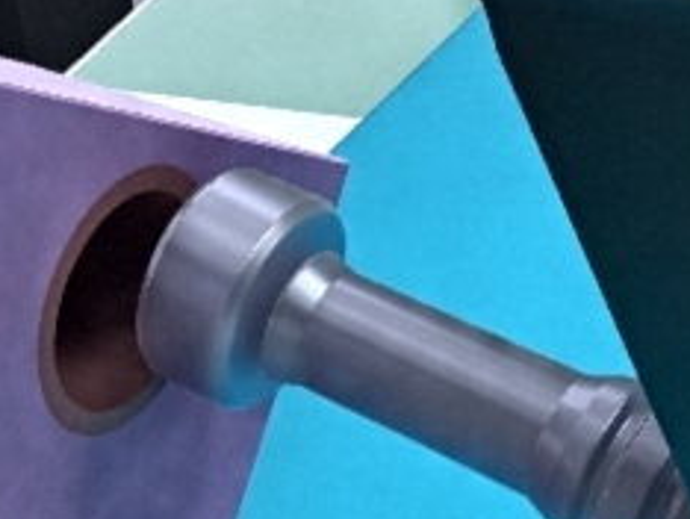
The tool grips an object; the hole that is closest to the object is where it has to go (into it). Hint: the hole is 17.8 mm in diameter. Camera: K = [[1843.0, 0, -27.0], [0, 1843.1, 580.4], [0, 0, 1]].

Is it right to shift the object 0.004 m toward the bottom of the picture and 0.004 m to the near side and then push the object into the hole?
No. Swing the object's rear end 4° toward the top of the picture and 5° to the near side, pivoting on its leading end. Then make that move, and push it straight in.
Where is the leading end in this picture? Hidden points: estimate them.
(197, 269)
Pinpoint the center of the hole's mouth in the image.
(128, 303)
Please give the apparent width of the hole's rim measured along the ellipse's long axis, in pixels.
233 px
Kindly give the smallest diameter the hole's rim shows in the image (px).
125 px
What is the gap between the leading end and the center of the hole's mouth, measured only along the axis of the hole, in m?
0.002 m
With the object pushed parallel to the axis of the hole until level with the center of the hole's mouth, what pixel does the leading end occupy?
(172, 260)
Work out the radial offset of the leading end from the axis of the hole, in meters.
0.006 m
